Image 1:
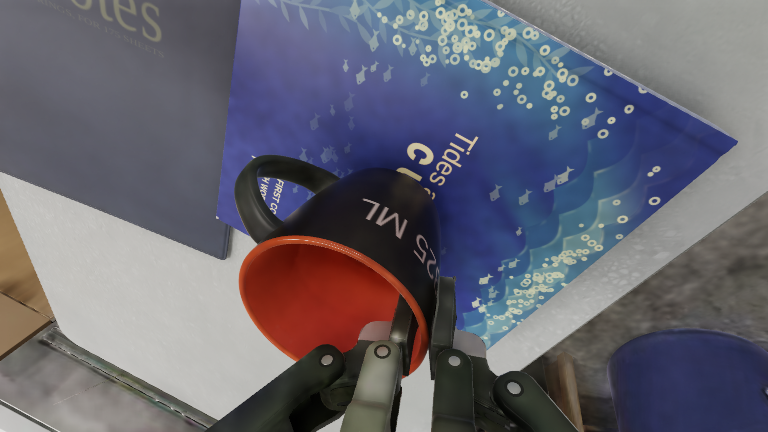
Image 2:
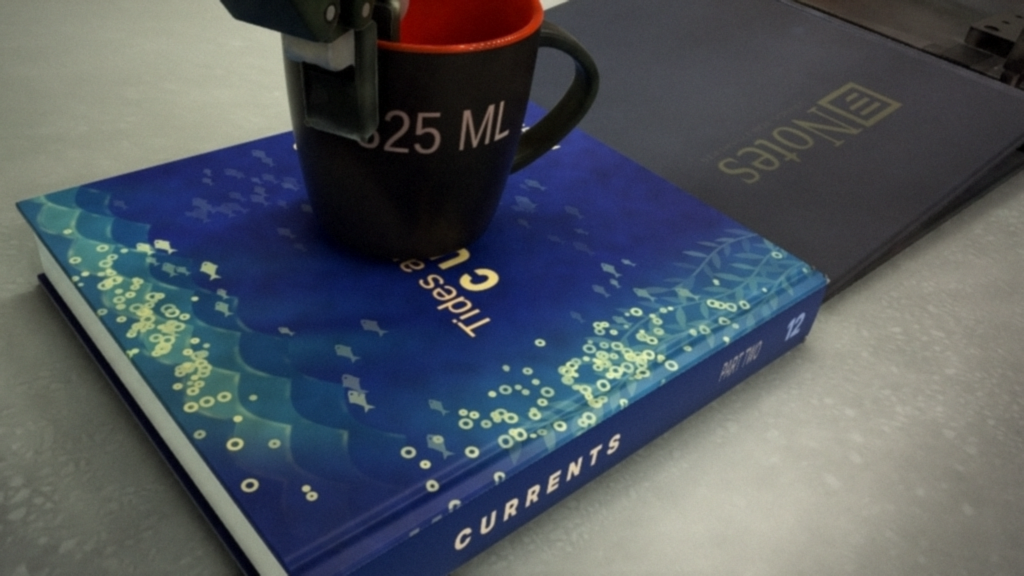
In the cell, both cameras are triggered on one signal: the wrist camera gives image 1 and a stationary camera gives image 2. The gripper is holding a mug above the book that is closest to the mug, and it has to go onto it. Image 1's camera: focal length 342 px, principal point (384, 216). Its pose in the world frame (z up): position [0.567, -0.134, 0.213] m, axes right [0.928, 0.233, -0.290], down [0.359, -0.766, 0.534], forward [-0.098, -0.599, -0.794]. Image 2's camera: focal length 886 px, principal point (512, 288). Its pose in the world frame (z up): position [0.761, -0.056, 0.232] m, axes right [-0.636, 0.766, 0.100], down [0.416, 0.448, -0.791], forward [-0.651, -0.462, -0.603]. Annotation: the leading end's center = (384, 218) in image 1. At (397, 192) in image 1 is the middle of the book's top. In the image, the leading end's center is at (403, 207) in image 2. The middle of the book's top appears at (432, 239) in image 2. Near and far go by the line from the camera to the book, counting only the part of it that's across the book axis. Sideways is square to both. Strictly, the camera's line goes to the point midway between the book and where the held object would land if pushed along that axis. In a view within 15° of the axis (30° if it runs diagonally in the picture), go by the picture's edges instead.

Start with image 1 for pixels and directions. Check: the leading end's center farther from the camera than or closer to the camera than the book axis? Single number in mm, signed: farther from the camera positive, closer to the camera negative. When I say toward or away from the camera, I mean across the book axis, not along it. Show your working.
Image 1: leading end at (384, 218), book at (397, 192)
Image 2: leading end at (403, 207), book at (432, 239)
Let g be the gap along the axis, d the offset away from image 1's camera, and s the offset to the right in image 1
s ≈ 0.1 mm
In image 1 it looks 18.3 mm out along the axis: 0.54 g + 0.84 d = 18.3
In image 2 it looks 12.0 mm out along the axis: 0.82 g + 0.44 d - 0.36 s = 12.0
Solving: g = 4.6 mm, d = 18.9 mm
Answer: +18.9
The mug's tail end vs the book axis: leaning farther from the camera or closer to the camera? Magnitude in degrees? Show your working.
Leading end at (384, 218)
50 mm back along its center line: (356, 268)
If it were straight, that would be at (356, 269)
The difference has a component of 0.8 px closer to the camera
At about 1.32 px/mm, that's 0.8 / 1.32 = 0.6 mm
Its tail end leans asin(0.6 / 50) = 1° that way, so its leading end points farther from the camera
Answer: 1 degree closer
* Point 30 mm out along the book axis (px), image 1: (383, 219)
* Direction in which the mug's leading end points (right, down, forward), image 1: [0.29, -0.52, 0.80]
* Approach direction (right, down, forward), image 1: [0.29, -0.53, 0.79]
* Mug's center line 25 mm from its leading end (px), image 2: (406, 152)
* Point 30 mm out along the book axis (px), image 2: (436, 172)
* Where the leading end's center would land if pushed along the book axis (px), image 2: (403, 217)
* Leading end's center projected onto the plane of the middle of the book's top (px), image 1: (386, 214)
